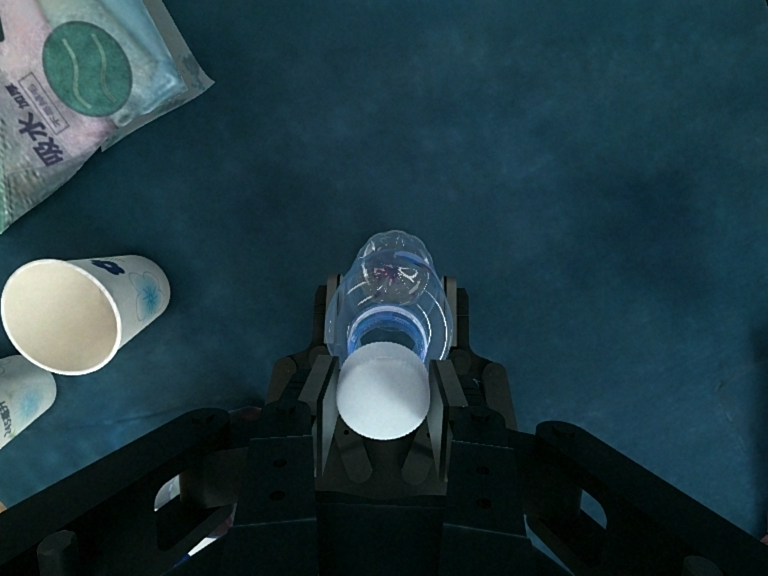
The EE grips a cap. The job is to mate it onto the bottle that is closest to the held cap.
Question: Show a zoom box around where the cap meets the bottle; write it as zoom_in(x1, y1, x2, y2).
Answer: zoom_in(300, 280, 480, 460)
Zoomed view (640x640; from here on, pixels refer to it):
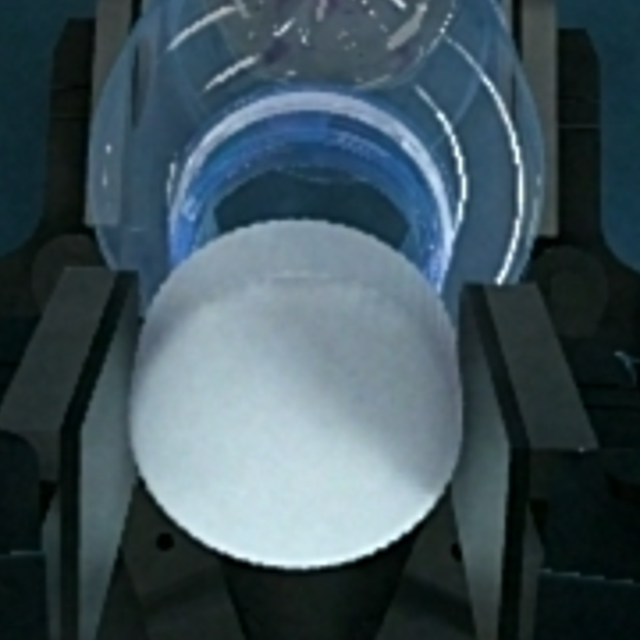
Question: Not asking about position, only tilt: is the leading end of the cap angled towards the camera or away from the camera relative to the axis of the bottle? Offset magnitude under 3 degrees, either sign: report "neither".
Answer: towards
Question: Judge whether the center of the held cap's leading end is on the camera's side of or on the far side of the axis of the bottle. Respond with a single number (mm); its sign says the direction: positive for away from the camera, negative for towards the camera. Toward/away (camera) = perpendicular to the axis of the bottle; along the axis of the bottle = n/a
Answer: 5.0
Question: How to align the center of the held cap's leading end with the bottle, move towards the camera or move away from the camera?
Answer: towards
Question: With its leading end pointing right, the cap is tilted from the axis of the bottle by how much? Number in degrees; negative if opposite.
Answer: -1
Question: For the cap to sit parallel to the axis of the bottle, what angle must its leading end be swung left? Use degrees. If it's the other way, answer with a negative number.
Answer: -1
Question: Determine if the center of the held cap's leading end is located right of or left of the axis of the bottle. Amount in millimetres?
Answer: 0.0 mm
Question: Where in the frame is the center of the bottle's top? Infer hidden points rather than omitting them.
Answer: (306, 276)
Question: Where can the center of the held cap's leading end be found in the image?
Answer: (297, 364)
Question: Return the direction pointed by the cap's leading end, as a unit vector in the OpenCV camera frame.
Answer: [0.02, -0.31, 0.95]
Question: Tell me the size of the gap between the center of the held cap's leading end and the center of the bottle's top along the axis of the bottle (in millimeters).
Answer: 10.7 mm
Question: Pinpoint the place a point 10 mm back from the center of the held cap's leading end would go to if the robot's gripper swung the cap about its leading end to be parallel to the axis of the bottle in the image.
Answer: (293, 410)
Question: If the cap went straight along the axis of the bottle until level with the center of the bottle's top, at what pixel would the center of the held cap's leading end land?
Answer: (302, 320)
